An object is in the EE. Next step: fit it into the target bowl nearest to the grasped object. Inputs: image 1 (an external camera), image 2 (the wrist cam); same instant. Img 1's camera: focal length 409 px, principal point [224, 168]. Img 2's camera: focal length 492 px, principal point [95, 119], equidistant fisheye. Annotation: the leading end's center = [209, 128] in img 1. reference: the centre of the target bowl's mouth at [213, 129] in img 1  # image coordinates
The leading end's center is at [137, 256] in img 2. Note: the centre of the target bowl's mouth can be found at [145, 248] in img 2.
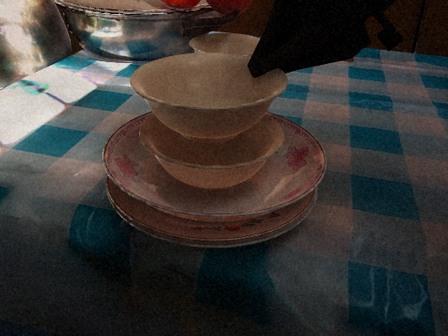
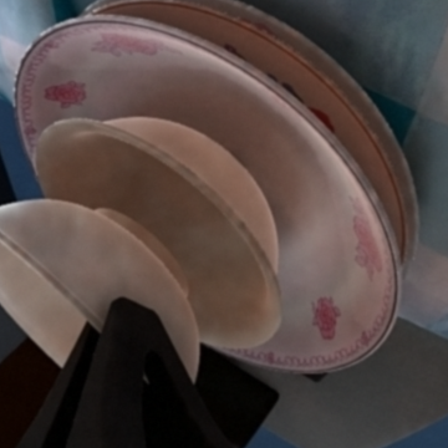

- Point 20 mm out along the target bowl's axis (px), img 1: [213, 106]
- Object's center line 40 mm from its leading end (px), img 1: [209, 80]
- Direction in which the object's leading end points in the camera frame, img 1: [-0.01, 0.84, 0.54]
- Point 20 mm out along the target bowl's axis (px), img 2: [110, 285]
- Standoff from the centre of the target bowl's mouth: 2.9 mm
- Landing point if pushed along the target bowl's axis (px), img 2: [142, 251]
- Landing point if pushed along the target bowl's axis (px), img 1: [209, 131]
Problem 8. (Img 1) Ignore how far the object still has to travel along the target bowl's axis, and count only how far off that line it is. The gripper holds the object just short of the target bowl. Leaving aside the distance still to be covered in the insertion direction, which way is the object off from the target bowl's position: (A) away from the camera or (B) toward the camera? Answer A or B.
B
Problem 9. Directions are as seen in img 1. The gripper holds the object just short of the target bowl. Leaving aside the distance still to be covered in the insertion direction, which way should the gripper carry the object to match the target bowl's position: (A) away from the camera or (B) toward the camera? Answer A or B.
A
